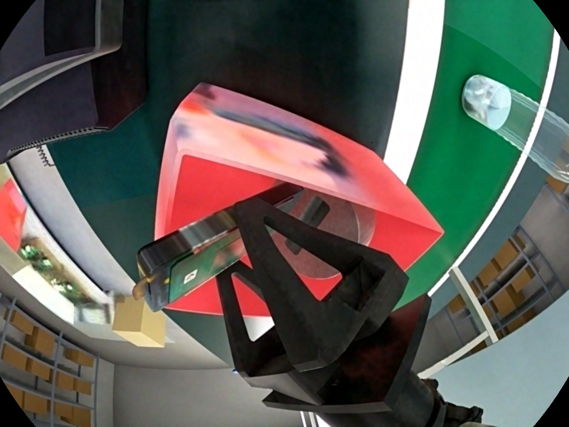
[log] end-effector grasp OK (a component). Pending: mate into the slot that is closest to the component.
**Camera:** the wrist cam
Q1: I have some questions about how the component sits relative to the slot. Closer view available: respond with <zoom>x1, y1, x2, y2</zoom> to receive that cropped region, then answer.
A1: <zoom>70, 40, 390, 360</zoom>
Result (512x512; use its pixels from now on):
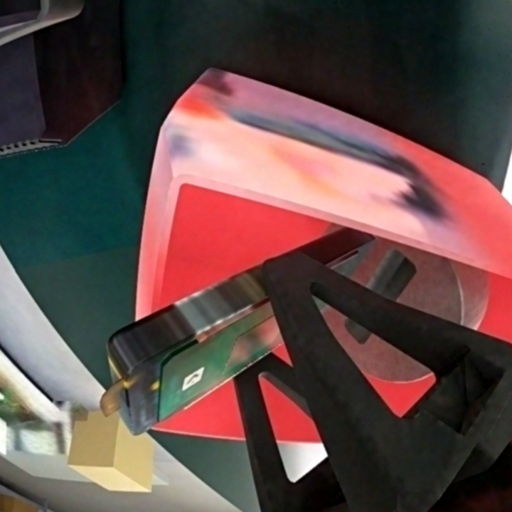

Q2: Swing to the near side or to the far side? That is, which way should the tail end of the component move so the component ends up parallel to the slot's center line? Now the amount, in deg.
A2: 1 degree to the far side

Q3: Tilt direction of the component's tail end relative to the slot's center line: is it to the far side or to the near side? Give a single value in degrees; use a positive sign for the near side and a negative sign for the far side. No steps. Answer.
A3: +1

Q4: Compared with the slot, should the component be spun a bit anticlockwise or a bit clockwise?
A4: anticlockwise

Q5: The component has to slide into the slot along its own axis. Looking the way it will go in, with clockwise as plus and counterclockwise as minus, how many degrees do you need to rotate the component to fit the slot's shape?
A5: -6°
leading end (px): [342, 269]
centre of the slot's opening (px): [376, 299]
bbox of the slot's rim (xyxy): [341, 244, 418, 346]
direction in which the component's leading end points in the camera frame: [0.57, -0.34, 0.75]
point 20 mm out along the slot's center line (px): [352, 311]
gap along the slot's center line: 19 mm
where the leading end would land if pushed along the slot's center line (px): [366, 261]
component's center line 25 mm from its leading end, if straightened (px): [304, 282]
